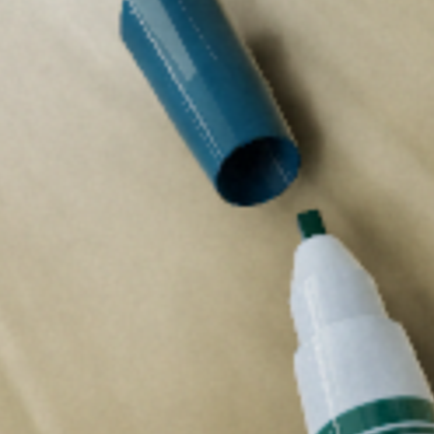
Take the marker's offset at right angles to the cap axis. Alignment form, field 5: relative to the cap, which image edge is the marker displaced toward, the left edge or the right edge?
Right edge
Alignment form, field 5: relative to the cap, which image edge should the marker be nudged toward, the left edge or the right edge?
Left edge
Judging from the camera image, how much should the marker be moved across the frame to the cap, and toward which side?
3.0 mm toward the left
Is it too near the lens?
Yes
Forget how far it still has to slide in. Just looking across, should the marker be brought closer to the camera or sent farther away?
farther away
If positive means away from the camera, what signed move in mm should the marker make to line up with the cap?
+1.9 mm
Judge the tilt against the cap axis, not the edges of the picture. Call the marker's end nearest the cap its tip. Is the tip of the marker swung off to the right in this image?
Yes.
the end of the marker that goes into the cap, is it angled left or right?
right
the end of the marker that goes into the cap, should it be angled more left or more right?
left
